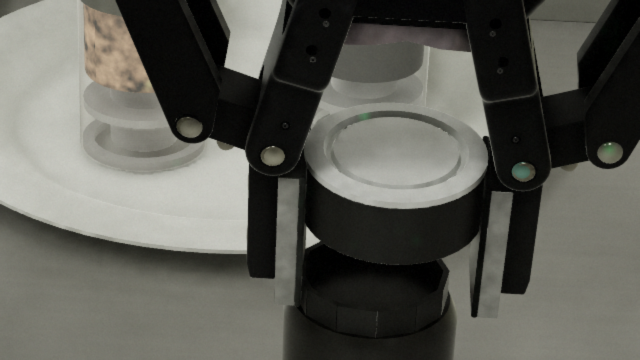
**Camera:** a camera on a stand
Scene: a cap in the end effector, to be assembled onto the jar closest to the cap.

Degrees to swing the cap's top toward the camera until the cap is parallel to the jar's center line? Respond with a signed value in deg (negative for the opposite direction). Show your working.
If it were straight, the cap would be seen about 60° from end-on
It's seen about 55° from end-on
Its top leans 60 - 55 = 5° toward the camera, so its bottom points away from the camera
So: -5
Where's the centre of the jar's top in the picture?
(372, 269)
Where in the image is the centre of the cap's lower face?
(391, 211)
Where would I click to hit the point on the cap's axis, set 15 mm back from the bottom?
(395, 156)
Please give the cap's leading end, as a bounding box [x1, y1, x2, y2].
[301, 161, 481, 265]
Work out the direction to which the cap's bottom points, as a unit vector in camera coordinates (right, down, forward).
[-0.04, 0.83, 0.55]
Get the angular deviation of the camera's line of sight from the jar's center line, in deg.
58°
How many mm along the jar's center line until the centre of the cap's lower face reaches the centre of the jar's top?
15.9 mm
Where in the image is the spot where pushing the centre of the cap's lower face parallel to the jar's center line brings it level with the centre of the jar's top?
(388, 270)
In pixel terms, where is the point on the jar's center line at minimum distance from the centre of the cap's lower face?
(376, 210)
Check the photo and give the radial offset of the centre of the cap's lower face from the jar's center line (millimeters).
3.6 mm
